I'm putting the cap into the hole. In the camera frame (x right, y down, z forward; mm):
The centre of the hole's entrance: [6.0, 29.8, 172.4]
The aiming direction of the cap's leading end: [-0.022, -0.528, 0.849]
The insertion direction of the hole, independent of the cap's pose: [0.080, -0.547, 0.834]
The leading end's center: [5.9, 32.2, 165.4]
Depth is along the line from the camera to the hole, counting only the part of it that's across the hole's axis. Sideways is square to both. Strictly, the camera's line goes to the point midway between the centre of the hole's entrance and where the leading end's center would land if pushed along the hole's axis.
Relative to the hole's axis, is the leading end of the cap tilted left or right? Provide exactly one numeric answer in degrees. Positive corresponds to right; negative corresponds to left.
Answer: -5.8

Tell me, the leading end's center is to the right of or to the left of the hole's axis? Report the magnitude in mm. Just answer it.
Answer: right, 0.3 mm

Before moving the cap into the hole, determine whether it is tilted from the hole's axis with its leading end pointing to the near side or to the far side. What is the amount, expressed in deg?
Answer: far side, 1.6°

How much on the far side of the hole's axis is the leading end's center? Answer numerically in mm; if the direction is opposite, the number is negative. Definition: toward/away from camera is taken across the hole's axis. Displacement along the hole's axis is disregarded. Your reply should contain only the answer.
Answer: -1.8
